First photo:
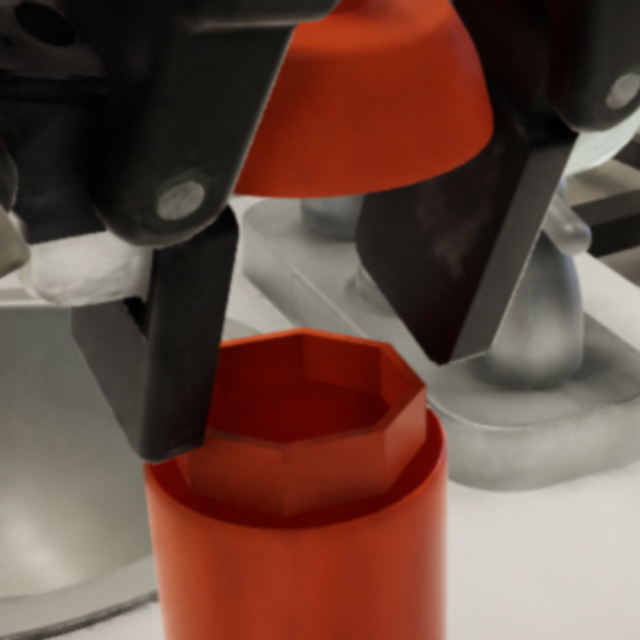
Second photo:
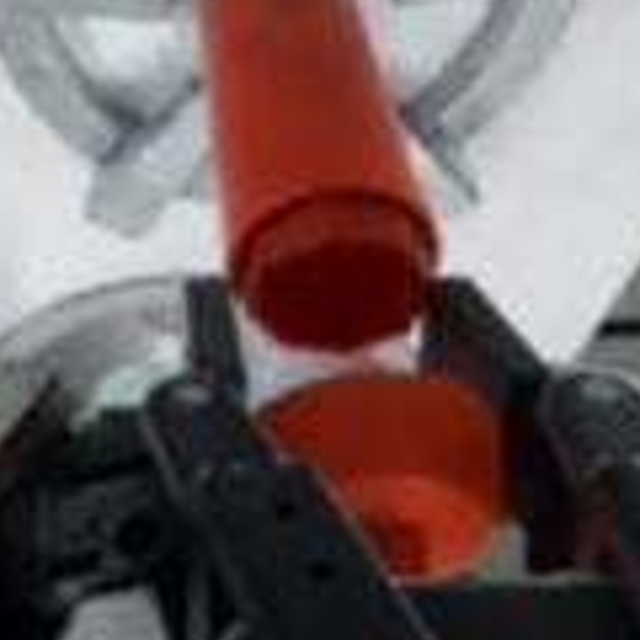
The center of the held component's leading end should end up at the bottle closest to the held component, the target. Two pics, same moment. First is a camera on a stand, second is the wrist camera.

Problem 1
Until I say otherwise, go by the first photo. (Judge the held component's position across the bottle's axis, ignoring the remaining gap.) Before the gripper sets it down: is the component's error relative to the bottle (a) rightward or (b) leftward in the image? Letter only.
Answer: a

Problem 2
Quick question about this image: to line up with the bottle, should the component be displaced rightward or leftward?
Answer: It should be displaced leftward.

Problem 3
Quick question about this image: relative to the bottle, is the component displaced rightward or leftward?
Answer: It's displaced rightward.

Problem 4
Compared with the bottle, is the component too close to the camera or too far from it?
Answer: Too close

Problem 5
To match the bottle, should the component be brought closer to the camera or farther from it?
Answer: Farther
